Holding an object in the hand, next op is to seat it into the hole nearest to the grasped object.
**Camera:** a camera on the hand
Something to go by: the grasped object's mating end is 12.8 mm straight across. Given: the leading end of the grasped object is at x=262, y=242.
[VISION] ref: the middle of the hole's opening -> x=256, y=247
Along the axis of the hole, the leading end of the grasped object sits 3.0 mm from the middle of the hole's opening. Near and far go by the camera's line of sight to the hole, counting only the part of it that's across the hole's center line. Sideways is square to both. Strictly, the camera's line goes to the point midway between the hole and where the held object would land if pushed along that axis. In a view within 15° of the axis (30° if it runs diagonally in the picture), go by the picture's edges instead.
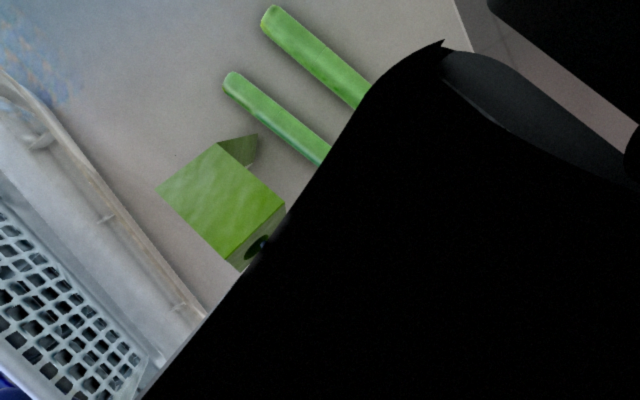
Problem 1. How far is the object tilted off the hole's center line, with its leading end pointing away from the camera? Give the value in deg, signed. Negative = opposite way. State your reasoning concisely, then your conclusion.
Leading end at x=262, y=242
10 mm back along its center line: x=280, y=258
If it were straight, that would be at x=279, y=258
The difference has a component of 0.0 px further from the camera
At about 0.5 px/mm, that's 0.0 / 0.5 = 0.0 mm
Its rear end leans asin(0.0 / 10) = 0° that way
Answer: 0
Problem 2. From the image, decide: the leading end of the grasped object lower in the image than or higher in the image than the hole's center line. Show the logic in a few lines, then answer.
Leading end at x=262, y=242, hole at x=256, y=247
Gap along the axis ≈ 3.0 mm
Pushed straight in, it lands at x=257, y=238
Its miss has a component of 7.6 px toward the top of the picture
Scale that way ≈ 2.38 px/mm
Offset = 7.6 / 2.38 = 3.2 mm
Answer: higher
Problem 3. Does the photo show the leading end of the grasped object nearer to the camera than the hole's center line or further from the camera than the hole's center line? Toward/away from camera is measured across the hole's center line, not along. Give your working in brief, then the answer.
Leading end at x=262, y=242, hole at x=256, y=247
Gap along the axis ≈ 3.0 mm
Pushed straight in, it lands at x=257, y=238
Its miss has a component of 5.3 px nearer to the camera
Scale that way ≈ 0.69 px/mm
Offset = 5.3 / 0.69 = 7.7 mm
Answer: nearer
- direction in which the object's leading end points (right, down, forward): [-0.76, -0.61, 0.23]
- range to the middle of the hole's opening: 12.8 cm
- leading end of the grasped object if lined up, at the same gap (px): x=261, y=251
